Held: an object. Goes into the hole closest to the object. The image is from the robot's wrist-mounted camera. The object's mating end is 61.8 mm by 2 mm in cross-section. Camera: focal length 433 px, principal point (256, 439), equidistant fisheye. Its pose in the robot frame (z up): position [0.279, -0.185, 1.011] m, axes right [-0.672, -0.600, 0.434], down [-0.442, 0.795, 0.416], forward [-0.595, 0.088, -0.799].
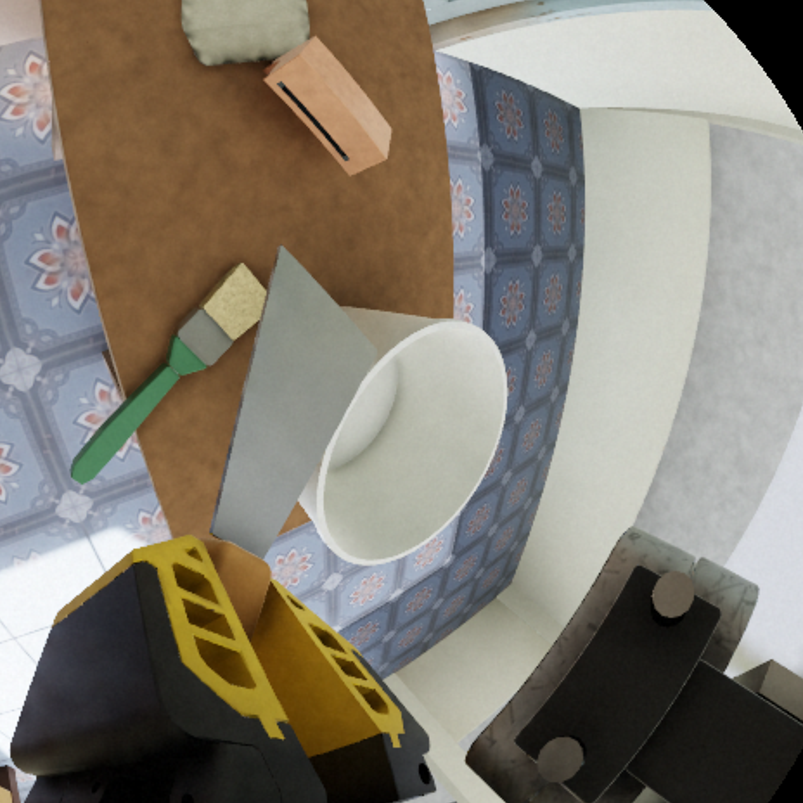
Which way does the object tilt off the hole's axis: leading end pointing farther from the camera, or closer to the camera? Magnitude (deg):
farther, 3°

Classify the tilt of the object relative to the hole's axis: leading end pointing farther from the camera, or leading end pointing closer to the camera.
farther

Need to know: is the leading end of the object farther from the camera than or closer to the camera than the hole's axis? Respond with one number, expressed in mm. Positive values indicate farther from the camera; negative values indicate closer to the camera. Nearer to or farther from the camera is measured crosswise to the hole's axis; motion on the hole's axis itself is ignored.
-11.0

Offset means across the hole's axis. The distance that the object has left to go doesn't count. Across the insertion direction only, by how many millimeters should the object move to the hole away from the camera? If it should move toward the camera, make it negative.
+11.0 mm

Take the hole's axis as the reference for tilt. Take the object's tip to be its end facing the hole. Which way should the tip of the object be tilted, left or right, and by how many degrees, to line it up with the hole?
Left, 5 degrees

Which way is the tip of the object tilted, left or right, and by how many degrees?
Right, 5 degrees

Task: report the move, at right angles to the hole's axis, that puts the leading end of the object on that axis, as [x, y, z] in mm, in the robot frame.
[22.8, 16.2, -26.1]

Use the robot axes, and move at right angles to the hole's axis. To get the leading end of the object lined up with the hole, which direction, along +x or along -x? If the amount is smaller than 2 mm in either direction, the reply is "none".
+x

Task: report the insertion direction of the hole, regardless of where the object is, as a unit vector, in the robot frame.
[0.00, -0.85, -0.53]

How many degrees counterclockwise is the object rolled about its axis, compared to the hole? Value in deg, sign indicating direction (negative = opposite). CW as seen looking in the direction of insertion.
4

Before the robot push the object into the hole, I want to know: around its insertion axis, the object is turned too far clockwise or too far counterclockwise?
Too far counterclockwise

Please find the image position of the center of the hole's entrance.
(315, 121)

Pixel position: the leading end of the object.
(332, 301)

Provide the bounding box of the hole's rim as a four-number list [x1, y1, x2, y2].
[281, 85, 346, 157]

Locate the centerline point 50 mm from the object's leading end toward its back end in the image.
(293, 404)

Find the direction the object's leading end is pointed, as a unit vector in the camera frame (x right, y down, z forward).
[0.35, -0.85, 0.40]

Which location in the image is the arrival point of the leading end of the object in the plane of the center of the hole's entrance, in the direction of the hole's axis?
(374, 127)
